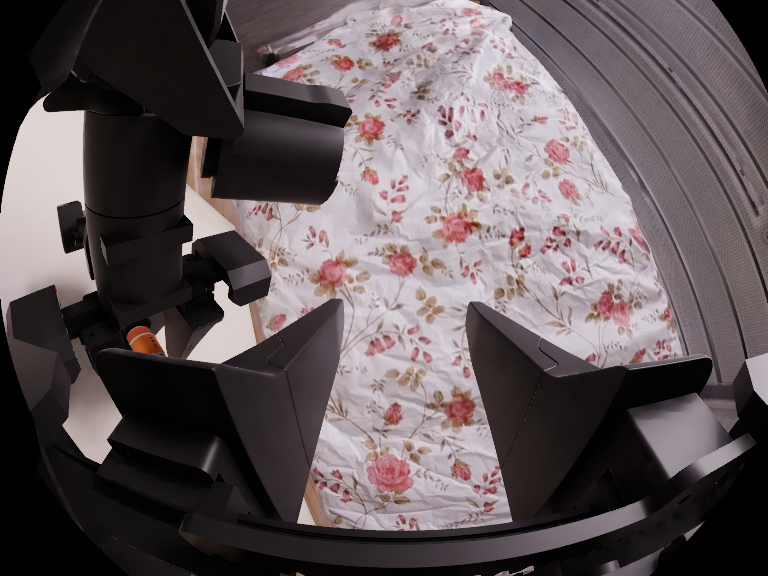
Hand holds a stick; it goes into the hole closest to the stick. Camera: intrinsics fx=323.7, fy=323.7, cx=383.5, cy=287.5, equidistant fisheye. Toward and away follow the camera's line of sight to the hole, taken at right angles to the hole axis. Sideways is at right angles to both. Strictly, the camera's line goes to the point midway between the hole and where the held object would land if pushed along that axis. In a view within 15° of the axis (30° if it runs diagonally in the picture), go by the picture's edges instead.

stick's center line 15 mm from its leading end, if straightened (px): [144, 348]
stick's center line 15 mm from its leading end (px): [143, 347]
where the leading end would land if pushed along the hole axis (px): [134, 329]
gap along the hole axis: 6.0 mm
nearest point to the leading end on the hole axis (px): [140, 334]
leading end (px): [137, 334]
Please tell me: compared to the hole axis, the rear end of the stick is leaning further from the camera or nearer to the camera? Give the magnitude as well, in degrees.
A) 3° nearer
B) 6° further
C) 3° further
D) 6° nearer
D
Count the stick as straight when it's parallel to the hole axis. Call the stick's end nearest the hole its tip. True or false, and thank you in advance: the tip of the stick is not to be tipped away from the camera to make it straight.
True
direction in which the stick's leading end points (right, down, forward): [-0.73, -0.63, 0.25]
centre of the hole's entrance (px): [137, 328]
